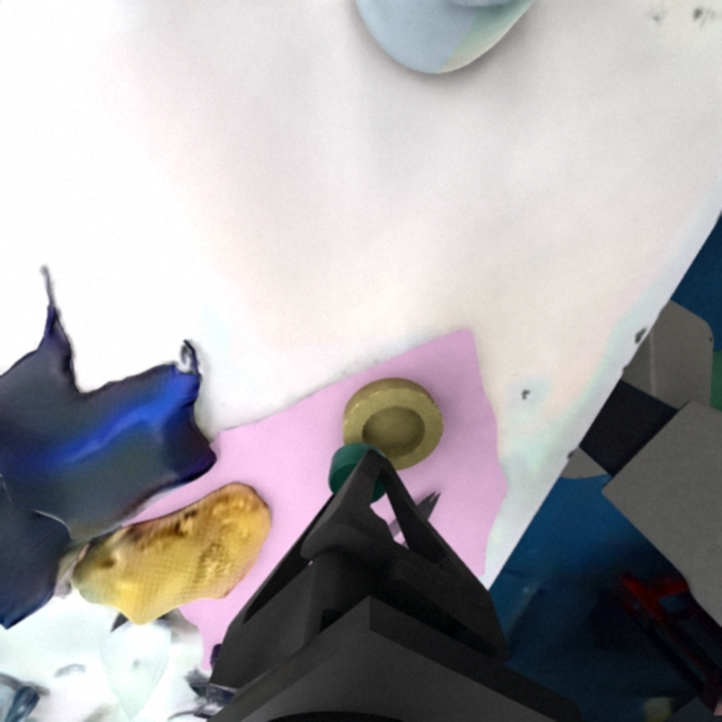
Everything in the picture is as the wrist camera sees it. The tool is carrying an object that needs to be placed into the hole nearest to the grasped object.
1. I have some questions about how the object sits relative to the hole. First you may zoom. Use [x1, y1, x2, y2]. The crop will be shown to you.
[240, 350, 450, 560]
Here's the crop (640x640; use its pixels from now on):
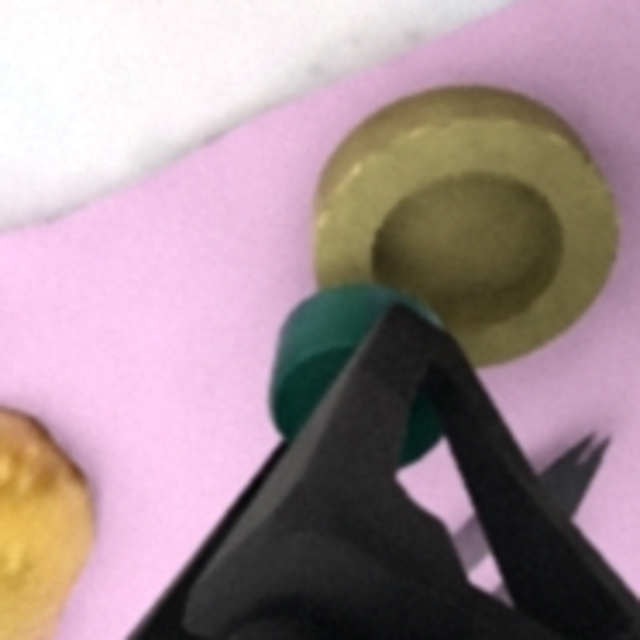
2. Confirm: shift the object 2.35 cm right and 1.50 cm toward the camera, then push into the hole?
Not yet. Swing the object's tail end 6° right, pivoting on its leading end. Then make that move, and push it straight in.
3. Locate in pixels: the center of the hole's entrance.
(468,255)
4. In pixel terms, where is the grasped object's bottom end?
(362,353)
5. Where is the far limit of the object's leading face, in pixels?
(377,418)
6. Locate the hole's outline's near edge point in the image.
(455,173)
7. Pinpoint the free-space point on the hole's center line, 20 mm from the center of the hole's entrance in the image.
(488,327)
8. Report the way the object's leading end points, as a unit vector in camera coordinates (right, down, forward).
[0.03, -0.41, 0.91]
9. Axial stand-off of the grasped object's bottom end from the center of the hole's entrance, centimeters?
0.47 cm
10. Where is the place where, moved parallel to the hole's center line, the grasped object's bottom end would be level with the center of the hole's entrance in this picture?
(361,336)
